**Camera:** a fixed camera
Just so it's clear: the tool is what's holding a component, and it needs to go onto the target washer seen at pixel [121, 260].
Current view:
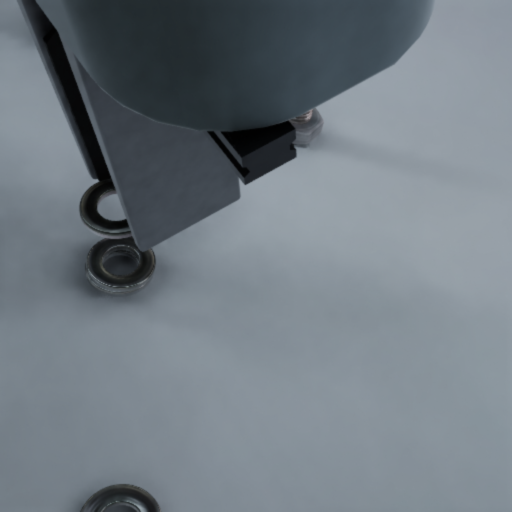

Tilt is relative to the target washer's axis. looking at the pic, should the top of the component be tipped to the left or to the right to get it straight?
right

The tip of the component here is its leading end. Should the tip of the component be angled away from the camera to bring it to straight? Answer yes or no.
no

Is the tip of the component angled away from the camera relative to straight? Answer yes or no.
yes

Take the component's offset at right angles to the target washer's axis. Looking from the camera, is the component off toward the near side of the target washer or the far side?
Near side

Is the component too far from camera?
No
